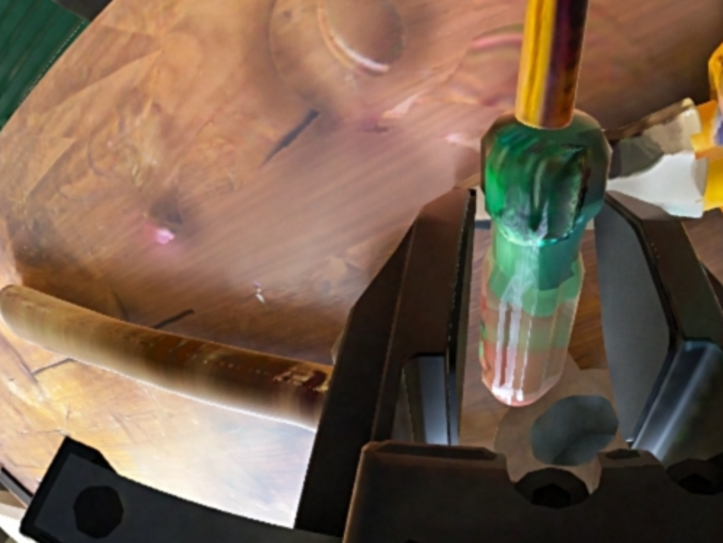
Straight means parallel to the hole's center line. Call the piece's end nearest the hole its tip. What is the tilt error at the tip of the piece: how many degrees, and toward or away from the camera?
16° away from the camera

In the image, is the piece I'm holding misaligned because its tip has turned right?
No

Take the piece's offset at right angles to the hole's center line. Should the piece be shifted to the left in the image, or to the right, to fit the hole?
It should be shifted to the right.

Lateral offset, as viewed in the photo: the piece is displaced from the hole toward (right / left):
Left

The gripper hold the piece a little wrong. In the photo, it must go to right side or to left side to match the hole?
Right side

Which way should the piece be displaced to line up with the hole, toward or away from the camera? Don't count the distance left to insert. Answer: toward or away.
toward

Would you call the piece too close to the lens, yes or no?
No

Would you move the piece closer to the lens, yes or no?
Yes
